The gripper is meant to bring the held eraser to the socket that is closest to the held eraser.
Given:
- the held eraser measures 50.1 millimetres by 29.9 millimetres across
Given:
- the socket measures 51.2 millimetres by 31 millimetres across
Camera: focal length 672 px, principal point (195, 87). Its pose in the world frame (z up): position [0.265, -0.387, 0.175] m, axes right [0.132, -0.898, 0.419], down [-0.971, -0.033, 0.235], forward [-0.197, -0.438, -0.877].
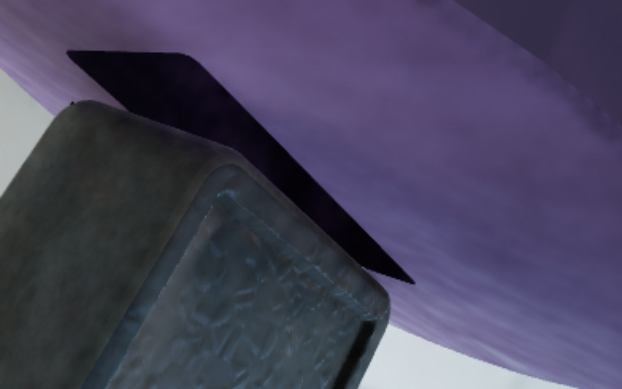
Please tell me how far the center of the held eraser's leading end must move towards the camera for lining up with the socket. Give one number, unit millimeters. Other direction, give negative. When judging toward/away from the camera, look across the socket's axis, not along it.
2

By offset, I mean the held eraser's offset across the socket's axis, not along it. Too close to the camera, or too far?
Too far.

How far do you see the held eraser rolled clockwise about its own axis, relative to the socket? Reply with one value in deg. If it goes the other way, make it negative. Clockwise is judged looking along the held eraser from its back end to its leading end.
8

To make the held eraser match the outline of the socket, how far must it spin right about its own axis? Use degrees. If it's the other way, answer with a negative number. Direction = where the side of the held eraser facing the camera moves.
-8

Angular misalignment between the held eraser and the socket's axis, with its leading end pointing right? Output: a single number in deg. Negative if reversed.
-1

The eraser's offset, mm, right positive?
3 mm

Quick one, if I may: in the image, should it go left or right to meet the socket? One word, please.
left

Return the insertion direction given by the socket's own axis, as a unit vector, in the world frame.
[0.77, -0.58, -0.25]

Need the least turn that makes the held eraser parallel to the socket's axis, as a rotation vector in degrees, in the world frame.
[1, 3, -3]

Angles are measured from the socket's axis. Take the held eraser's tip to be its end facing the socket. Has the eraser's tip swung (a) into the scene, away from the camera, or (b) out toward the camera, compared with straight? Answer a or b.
b
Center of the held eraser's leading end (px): (246, 197)
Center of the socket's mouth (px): (240, 168)
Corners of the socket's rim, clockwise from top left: (59, 49), (190, 53), (420, 287), (269, 235)
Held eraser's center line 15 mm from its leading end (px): (191, 293)
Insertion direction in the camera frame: [0.52, -0.79, 0.32]
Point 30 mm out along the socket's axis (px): (120, 369)
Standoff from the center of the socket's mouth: 2 mm
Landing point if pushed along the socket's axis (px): (254, 182)
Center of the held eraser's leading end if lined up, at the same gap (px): (231, 183)
